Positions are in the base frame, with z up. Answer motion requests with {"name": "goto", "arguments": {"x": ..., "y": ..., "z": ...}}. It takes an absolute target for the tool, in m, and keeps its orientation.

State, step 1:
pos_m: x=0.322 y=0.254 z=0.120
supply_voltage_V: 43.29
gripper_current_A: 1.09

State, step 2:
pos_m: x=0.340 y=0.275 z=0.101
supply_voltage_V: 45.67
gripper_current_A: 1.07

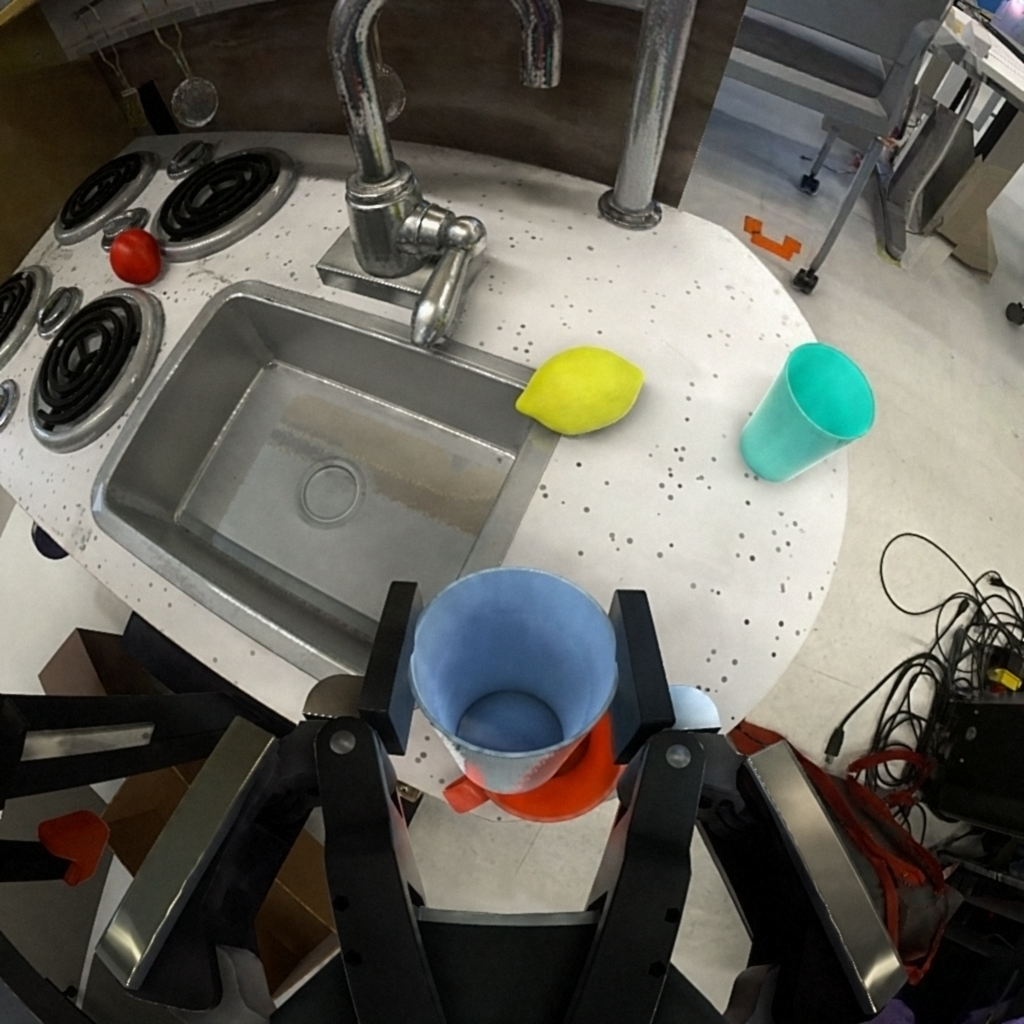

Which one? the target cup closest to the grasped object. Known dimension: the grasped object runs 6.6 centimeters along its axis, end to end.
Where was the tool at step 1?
x=0.322 y=0.254 z=0.120
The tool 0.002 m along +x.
{"name": "goto", "arguments": {"x": 0.342, "y": 0.275, "z": 0.101}}
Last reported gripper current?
1.07 A
